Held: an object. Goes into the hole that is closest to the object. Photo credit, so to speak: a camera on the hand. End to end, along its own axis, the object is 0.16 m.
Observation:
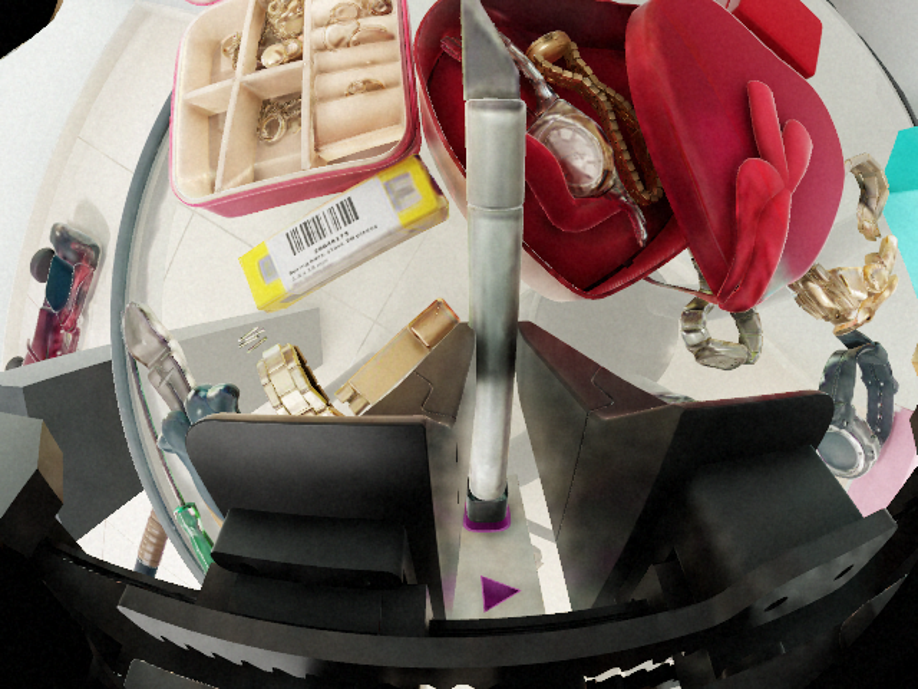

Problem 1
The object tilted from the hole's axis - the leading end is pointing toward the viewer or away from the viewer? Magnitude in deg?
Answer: 6° away
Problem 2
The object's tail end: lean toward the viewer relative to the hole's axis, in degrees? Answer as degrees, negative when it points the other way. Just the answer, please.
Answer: 6
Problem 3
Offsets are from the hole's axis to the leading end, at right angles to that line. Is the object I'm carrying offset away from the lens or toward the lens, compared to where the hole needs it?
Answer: It's offset away from the lens.
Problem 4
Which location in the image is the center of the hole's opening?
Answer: (486, 514)
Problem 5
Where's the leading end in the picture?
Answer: (486, 509)
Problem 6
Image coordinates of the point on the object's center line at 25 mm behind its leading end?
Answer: (488, 466)
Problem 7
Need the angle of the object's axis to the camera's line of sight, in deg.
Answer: 35
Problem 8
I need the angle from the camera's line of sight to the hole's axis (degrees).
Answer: 41
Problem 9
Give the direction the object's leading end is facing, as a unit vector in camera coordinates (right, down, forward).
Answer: [0.02, 0.85, 0.53]
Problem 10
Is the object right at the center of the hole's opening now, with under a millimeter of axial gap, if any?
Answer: yes
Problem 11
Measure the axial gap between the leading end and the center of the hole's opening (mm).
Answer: 0.9
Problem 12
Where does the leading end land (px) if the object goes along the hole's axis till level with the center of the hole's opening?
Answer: (486, 511)
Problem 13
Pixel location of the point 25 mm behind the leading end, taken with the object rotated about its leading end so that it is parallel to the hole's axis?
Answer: (488, 461)
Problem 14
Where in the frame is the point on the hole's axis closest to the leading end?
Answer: (486, 513)
